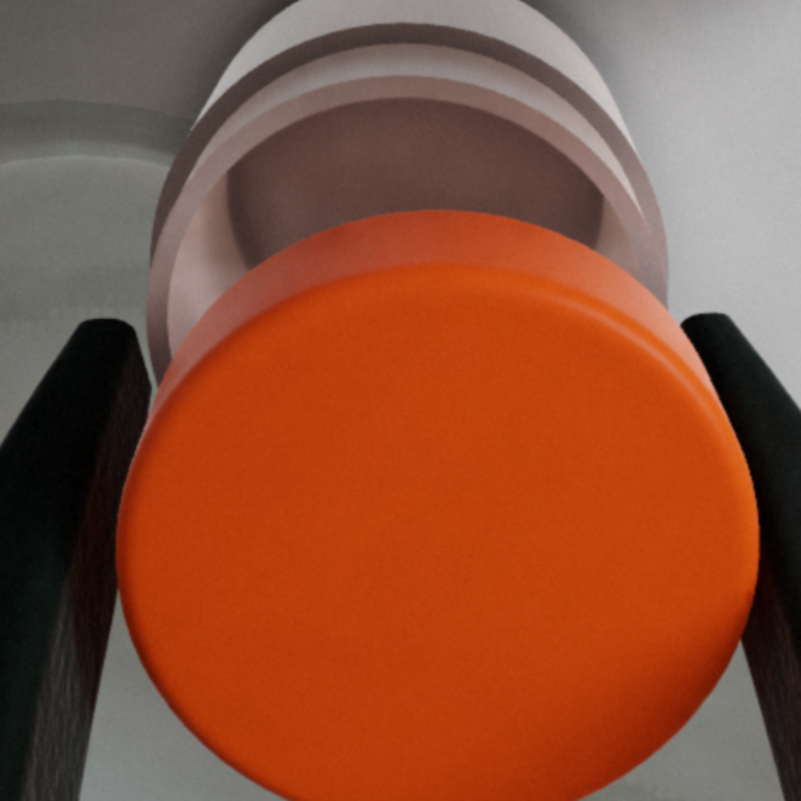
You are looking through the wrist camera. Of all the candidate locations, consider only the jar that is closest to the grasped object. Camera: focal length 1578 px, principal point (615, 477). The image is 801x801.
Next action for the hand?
Move the grasped object 3.1 mm left and 11.6 mm to the near side. Then push it straight on.
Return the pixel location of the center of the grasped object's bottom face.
(442, 490)
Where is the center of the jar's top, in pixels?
(412, 336)
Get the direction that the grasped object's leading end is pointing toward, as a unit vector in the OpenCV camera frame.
[-0.12, -0.43, 0.89]
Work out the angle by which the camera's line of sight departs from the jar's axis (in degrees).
21 deg
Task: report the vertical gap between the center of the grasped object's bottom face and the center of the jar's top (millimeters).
10.1 mm
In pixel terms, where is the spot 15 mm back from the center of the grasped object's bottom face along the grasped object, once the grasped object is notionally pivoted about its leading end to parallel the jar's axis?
(442, 567)
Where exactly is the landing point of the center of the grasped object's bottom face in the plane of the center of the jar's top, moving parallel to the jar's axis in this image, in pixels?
(441, 445)
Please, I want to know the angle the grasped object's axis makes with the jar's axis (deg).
1 deg
